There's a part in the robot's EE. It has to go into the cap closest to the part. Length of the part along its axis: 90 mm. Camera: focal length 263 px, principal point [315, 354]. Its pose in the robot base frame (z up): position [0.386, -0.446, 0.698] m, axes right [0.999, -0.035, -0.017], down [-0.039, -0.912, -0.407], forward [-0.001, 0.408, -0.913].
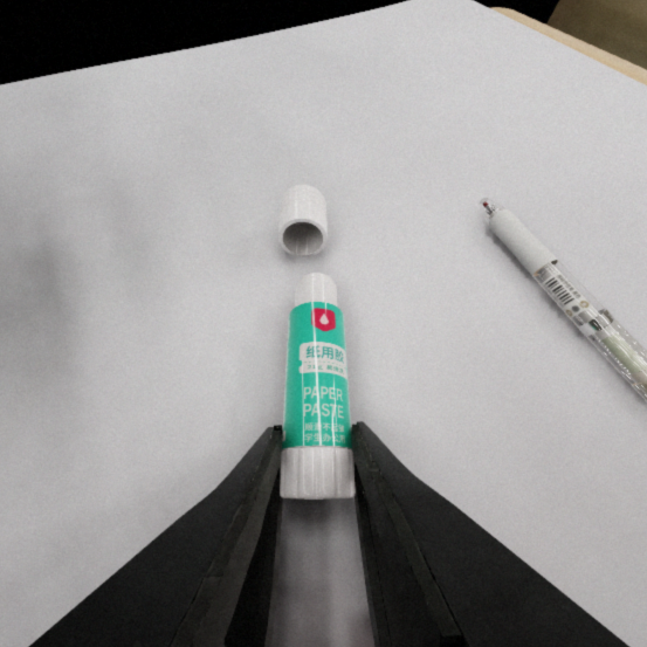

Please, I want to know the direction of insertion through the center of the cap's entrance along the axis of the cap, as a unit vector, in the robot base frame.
[0.03, 1.00, 0.00]
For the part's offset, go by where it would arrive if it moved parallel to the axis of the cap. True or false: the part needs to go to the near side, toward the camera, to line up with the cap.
True
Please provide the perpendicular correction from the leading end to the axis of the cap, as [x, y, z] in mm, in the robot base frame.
[-6.5, 0.2, 2.2]
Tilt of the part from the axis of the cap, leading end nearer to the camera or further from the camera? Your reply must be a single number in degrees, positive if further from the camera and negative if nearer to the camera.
+3
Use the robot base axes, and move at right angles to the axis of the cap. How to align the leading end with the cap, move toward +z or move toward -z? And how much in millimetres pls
+z, 2 mm
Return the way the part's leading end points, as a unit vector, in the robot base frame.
[0.03, 1.00, -0.04]
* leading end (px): [316, 285]
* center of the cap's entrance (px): [302, 239]
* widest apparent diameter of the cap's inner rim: 40 px
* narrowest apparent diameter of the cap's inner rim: 32 px
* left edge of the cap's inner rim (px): [282, 239]
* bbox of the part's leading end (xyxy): [297, 272, 334, 297]
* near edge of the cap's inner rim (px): [302, 222]
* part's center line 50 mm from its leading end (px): [316, 383]
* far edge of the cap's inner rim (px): [303, 254]
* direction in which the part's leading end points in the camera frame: [-0.01, -0.89, 0.45]
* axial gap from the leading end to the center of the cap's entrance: 28 mm
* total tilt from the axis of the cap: 3°
